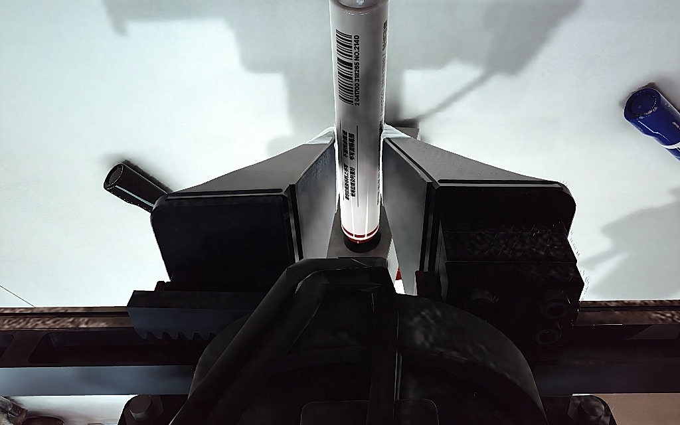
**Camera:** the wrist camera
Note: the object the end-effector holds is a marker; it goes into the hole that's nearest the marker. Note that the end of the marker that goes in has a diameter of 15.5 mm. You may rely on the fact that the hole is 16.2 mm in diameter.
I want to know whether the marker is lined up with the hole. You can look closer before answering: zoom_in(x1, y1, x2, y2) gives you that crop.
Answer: zoom_in(260, 110, 410, 260)
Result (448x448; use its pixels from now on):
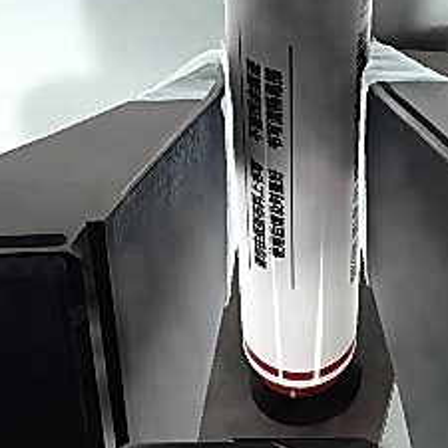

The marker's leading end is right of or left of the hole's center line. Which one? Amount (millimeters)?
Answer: 0.2 mm left

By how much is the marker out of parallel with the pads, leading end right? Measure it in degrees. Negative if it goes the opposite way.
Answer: 0

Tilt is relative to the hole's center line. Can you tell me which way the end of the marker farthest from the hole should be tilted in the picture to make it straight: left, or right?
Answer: Left

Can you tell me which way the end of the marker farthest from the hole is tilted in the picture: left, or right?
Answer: Right

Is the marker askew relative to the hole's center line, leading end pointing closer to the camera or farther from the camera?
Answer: Farther

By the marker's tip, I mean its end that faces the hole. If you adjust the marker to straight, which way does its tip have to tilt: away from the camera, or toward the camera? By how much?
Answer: Toward the camera, 4 degrees
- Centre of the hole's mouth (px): [305, 376]
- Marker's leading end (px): [299, 362]
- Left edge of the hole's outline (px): [250, 393]
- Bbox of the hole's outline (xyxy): [249, 329, 362, 426]
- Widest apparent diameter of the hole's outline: 114 px
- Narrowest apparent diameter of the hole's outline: 95 px
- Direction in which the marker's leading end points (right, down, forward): [0.03, 0.54, 0.84]
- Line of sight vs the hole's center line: 32°
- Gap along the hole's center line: 4.1 mm
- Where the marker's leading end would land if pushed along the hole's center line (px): [303, 377]
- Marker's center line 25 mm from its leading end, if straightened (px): [268, 260]
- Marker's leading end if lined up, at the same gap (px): [300, 361]
